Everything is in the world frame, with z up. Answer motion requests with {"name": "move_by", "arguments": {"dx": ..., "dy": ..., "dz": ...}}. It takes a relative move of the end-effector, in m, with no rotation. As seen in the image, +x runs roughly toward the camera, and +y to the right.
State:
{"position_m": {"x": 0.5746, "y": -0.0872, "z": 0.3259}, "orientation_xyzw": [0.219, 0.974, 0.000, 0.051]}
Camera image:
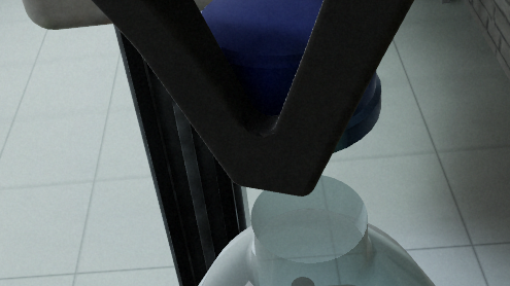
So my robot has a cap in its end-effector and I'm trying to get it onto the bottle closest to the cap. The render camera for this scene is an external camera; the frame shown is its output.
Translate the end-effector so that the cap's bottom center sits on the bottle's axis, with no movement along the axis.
{"name": "move_by", "arguments": {"dx": 0.0005, "dy": 0.0026, "dz": 0.0000}}
